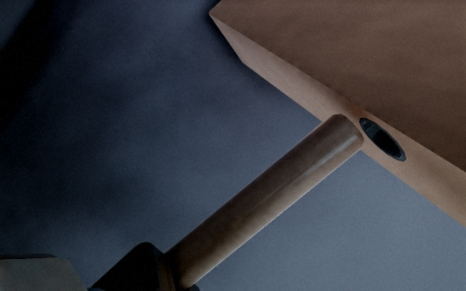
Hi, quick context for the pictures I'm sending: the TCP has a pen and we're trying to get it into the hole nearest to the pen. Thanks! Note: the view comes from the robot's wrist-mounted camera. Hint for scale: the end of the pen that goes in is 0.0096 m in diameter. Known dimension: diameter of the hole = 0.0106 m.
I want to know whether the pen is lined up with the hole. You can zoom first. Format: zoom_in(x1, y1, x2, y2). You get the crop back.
zoom_in(250, 50, 460, 260)
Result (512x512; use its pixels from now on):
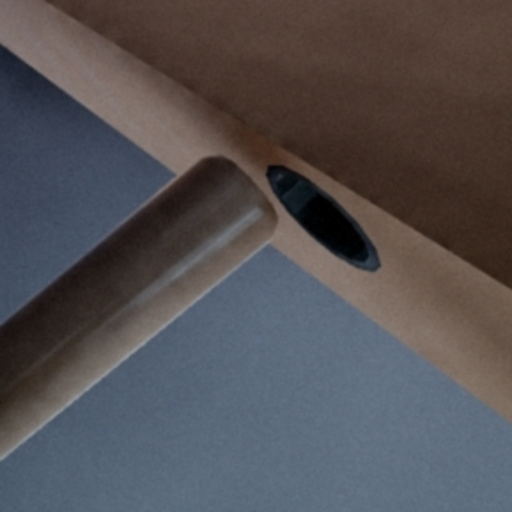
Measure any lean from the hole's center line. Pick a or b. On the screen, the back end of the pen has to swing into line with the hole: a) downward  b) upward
a
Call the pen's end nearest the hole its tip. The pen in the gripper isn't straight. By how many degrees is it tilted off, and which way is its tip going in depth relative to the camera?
2°, tip toward the camera
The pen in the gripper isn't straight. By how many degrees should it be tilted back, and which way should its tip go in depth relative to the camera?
2°, tip away from the camera
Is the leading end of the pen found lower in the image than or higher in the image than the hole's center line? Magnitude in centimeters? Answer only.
higher, 0.6 cm
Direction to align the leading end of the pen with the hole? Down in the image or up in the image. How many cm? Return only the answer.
down, 0.6 cm
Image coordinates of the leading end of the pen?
(246, 188)
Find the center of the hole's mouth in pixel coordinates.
(320, 218)
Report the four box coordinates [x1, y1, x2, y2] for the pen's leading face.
[210, 148, 285, 229]
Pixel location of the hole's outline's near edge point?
(336, 207)
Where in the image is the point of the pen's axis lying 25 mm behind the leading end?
(29, 366)
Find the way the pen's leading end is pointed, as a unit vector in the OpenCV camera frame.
[0.76, -0.64, -0.07]
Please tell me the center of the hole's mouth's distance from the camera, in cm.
8.1 cm
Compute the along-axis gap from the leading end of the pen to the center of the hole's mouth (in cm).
0.3 cm
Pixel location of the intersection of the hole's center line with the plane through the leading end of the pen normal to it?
(293, 242)
